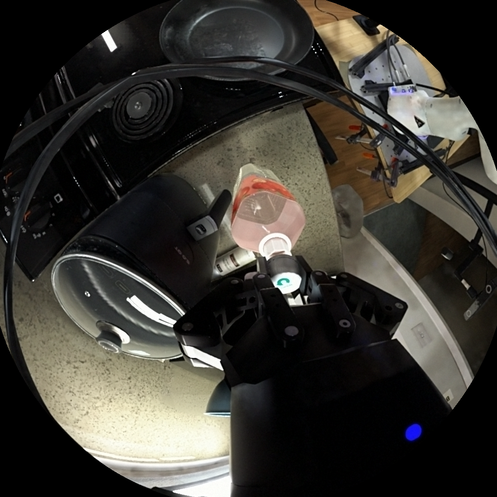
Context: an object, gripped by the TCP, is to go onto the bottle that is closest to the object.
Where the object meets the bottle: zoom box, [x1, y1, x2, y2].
[220, 210, 320, 310]
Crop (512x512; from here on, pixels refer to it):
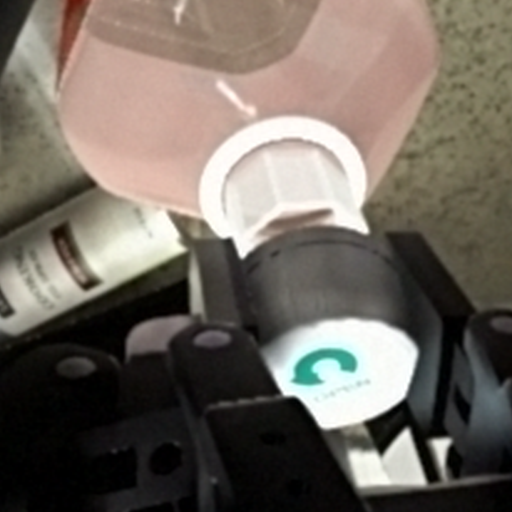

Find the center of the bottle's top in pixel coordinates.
(302, 256)

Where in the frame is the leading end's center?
(312, 288)

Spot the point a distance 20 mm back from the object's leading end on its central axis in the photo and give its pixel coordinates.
(329, 375)

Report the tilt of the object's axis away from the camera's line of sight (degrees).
47°

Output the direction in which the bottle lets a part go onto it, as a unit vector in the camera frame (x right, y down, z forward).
[-0.06, -0.57, 0.82]

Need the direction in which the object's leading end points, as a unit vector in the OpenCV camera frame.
[-0.01, -0.65, 0.76]

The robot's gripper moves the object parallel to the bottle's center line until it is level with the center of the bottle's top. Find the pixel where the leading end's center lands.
(308, 275)

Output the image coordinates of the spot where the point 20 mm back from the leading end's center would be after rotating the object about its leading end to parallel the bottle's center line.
(335, 367)

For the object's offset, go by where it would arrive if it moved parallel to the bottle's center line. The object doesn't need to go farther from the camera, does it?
No, it doesn't.

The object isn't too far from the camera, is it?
Yes, it is.

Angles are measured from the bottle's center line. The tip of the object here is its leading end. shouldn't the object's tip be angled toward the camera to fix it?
no

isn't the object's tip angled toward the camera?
yes

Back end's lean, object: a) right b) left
b
